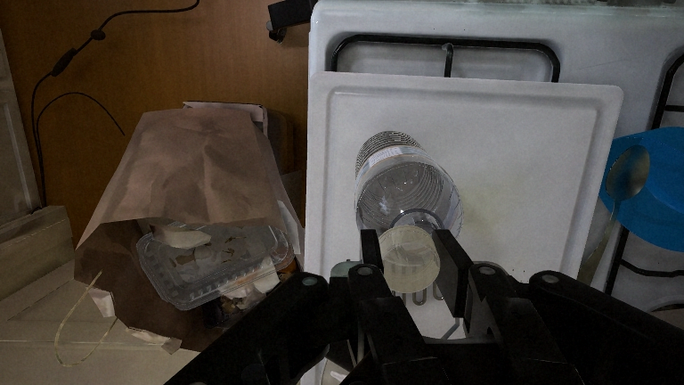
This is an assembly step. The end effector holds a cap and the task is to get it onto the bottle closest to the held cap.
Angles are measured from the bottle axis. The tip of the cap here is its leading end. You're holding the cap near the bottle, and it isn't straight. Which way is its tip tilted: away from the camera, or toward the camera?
toward
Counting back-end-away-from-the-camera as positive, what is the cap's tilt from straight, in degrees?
9 degrees
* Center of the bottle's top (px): (420, 244)
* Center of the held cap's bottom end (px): (404, 251)
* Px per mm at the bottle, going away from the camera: 2.0
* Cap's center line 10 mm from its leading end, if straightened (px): (406, 261)
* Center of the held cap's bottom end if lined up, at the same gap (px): (422, 251)
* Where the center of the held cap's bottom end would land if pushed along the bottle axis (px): (402, 244)
